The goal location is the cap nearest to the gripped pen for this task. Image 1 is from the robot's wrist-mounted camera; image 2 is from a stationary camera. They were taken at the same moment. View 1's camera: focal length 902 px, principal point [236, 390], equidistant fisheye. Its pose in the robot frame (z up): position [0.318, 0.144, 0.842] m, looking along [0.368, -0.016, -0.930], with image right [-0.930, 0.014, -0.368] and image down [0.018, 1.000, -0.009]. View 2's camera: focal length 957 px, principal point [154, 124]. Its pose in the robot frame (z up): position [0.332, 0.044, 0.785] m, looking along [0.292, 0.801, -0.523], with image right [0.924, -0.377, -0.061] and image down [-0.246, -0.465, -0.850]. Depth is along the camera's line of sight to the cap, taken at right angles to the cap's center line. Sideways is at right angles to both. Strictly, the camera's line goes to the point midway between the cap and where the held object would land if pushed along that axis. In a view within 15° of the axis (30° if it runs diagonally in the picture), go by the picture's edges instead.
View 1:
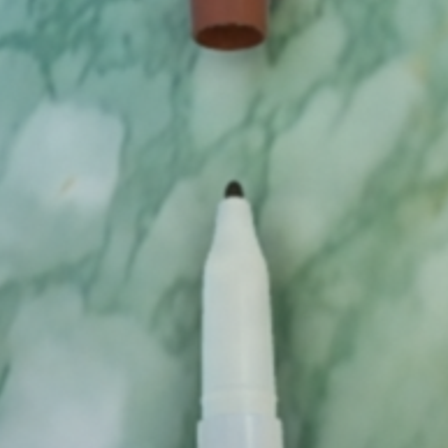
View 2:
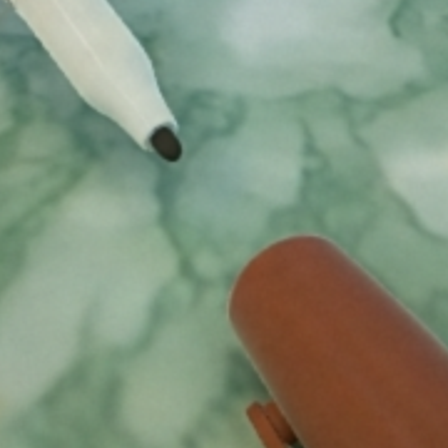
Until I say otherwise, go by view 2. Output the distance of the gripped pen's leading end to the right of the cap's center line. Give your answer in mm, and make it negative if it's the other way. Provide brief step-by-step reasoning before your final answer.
Leading end at [177, 158], cap at [286, 289]
Gap along the axis ≈ 20.8 mm
Pushed straight in, it lands at [283, 288]
Its miss has a component of 1.7 px to the left
Scale that way ≈ 12.81 px/mm
Offset = 1.7 / 12.81 = 0.1 mm
So: -0.1
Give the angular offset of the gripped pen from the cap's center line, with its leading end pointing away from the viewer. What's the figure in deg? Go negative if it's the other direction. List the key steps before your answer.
Leading end at [177, 158]
20 mm back along its center line: [87, 39]
If it were straight, that would be at [107, 72]
The difference has a component of 41.2 px toward the viewer
At about 7.8 px/mm, that's 41.2 / 7.8 = 5.3 mm
Its tail end leans asin(5.3 / 20) = 15° that way, so its leading end points away from the viewer
So: 15
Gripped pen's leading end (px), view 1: [233, 181]
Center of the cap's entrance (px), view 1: [229, 37]
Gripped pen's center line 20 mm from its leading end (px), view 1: [237, 323]
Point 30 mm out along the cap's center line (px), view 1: [233, 249]
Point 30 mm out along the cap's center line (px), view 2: [145, 117]
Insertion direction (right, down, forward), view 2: [0.38, 0.46, -0.81]
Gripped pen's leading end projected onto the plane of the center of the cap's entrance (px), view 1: [231, 36]
